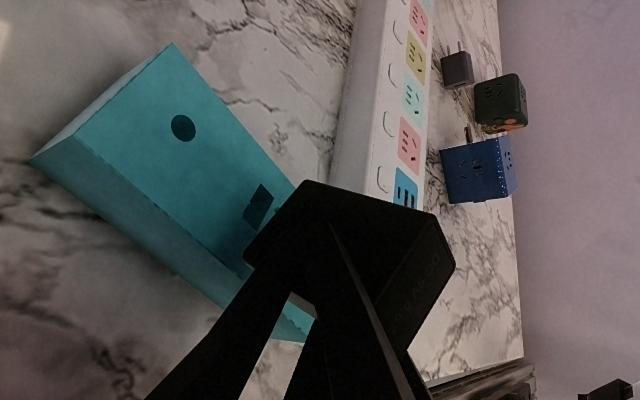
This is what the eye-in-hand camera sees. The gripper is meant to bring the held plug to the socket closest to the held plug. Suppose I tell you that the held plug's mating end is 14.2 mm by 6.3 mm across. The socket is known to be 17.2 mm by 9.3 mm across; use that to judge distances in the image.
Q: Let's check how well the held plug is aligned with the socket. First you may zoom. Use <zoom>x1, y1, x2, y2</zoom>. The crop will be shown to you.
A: <zoom>150, 160, 320, 330</zoom>
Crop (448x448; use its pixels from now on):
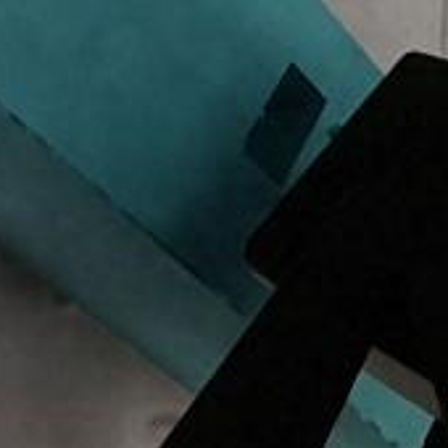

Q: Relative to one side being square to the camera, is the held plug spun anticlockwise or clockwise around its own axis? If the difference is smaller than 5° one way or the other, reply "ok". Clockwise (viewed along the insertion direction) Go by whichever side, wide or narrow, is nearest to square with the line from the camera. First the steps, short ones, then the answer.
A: Across its leading end, its midline runs from [273, 210] to [338, 133]
Square to the camera, that would run from [284, 217] to [328, 125]
So it's rolled about 19° clockwise
Answer: clockwise

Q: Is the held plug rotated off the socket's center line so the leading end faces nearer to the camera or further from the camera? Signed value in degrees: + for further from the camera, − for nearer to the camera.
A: 10

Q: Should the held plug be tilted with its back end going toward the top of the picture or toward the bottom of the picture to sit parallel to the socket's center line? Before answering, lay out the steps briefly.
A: Leading end at [306, 171]
10 mm back along its center line: [349, 190]
If it were straight, that would be at [358, 164]
The difference has a component of 24.4 px toward the bottom of the picture
At about 7.49 px/mm, that's 24.4 / 7.49 = 3.3 mm
Its back end leans asin(3.3 / 10) = 19° that way, so its leading end points toward the top of the picture
Answer: up

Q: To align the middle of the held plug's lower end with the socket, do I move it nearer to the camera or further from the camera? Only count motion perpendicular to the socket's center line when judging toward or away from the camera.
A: further

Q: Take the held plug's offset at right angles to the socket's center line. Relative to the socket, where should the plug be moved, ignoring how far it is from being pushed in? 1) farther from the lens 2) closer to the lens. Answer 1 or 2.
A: 1

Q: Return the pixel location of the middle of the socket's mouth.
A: [286, 123]

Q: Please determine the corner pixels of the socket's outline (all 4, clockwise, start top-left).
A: [291, 60], [328, 100], [280, 188], [240, 147]

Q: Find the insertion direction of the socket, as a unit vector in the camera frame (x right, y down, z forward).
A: [-0.78, 0.13, 0.62]

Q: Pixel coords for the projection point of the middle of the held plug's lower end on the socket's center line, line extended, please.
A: [325, 116]

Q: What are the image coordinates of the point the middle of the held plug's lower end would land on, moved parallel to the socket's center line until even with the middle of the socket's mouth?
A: [266, 176]
